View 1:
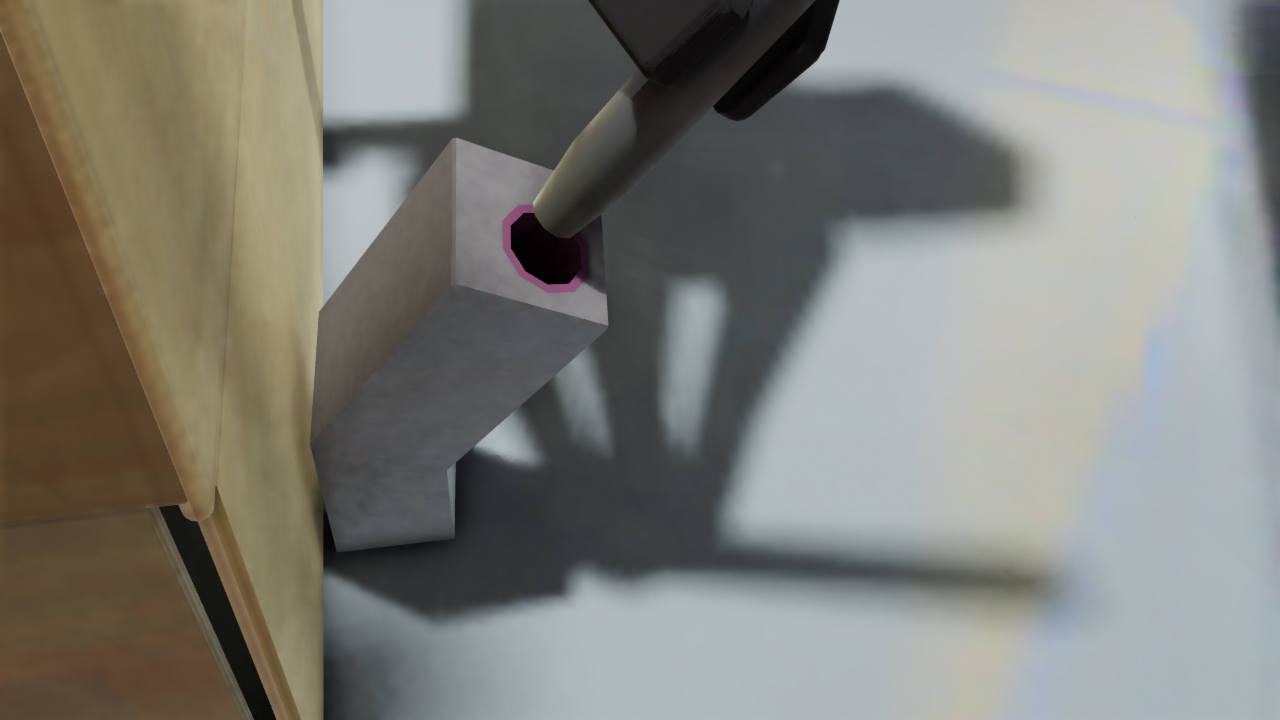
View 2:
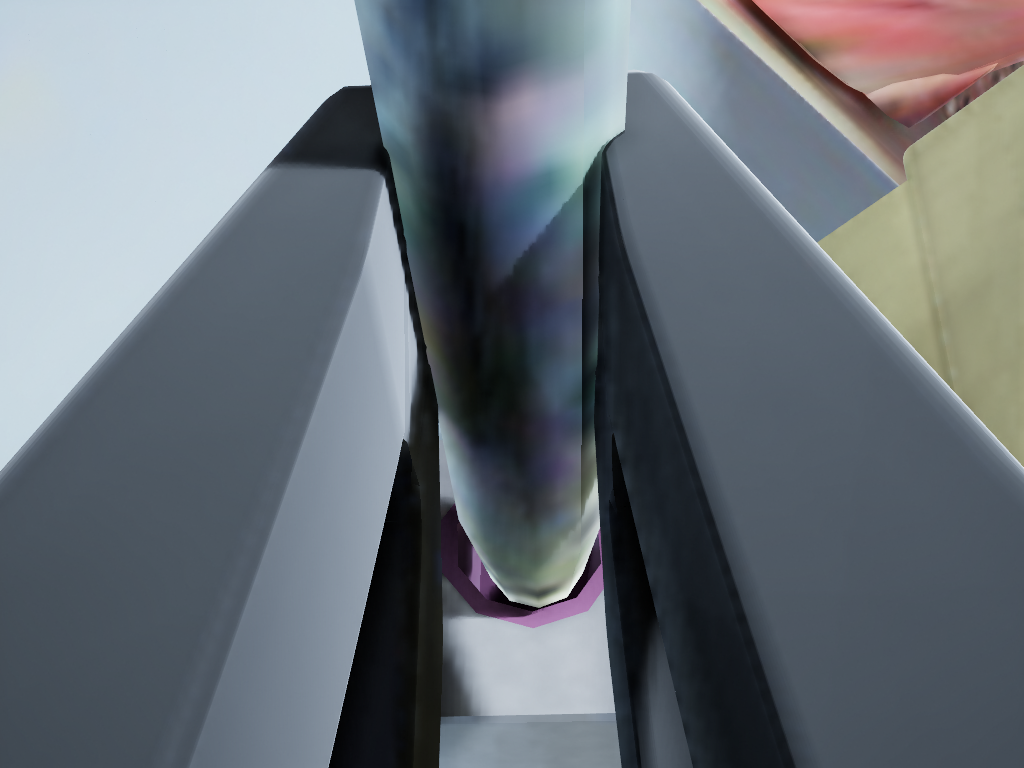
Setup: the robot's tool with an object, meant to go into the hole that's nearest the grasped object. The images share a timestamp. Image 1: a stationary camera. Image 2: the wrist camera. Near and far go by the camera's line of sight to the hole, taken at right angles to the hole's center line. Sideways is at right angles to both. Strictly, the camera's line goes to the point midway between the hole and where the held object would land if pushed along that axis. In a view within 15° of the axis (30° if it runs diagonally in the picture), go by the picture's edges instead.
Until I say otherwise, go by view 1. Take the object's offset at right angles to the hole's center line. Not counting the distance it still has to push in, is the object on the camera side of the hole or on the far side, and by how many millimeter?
On the far side, 2 mm.
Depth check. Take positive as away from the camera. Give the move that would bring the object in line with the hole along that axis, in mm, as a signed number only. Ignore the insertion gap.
-2
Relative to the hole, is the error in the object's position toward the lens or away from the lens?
Away from the lens
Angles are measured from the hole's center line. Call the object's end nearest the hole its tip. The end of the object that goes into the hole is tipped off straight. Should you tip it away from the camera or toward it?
away
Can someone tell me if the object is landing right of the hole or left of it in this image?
It's landing left of it.
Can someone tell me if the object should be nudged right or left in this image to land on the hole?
It should be nudged right.
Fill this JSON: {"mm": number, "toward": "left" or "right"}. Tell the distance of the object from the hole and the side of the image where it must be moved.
{"mm": 2, "toward": "right"}
